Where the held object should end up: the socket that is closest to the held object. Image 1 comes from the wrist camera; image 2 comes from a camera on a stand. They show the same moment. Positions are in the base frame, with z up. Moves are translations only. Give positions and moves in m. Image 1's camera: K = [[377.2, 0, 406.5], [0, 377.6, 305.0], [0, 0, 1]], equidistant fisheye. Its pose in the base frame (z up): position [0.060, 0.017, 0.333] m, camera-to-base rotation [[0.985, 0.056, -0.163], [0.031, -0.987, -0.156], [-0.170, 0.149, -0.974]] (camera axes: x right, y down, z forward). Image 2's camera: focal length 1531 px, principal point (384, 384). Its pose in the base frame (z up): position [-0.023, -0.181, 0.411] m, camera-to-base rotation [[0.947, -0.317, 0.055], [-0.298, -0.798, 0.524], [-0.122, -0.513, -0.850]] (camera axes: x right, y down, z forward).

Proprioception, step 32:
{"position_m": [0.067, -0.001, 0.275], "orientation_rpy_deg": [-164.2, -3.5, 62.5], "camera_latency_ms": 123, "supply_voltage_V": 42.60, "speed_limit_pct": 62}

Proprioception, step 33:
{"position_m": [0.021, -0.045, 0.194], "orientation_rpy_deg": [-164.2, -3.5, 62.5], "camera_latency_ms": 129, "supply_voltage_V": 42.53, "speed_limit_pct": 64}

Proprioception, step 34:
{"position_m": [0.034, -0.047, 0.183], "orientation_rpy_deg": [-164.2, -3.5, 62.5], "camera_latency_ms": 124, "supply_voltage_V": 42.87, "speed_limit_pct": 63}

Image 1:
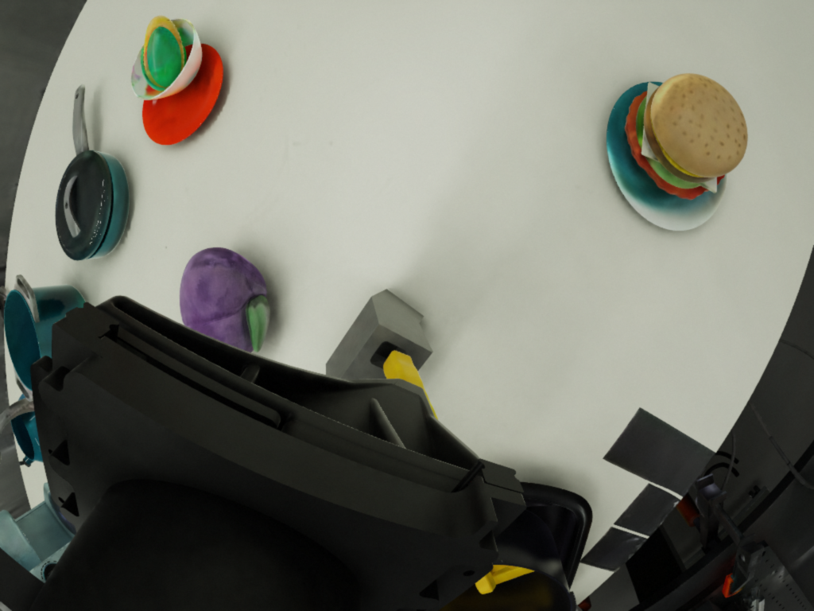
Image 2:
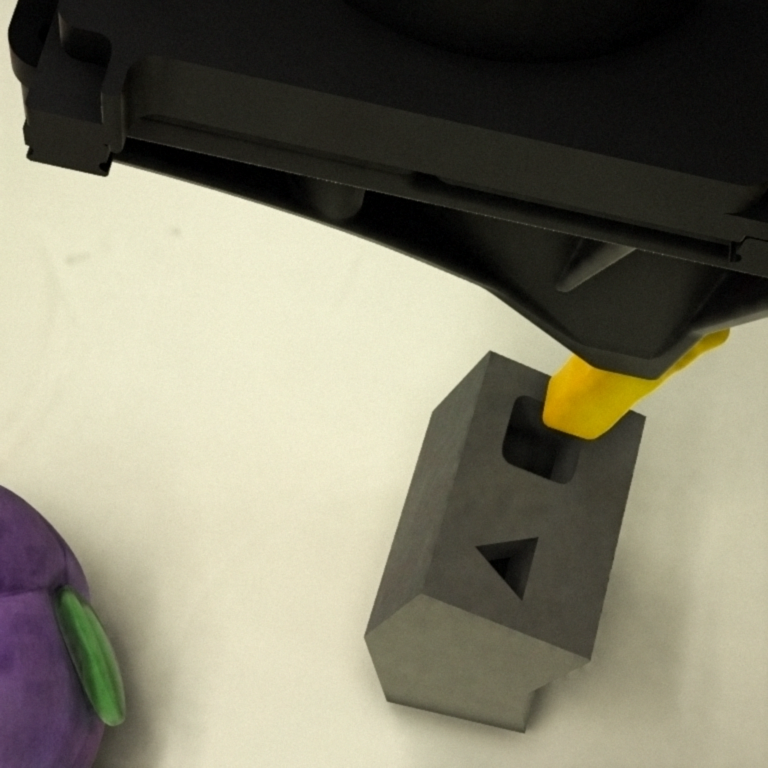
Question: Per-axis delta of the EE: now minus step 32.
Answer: [-0.033, -0.046, -0.092]

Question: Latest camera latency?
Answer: 124 ms
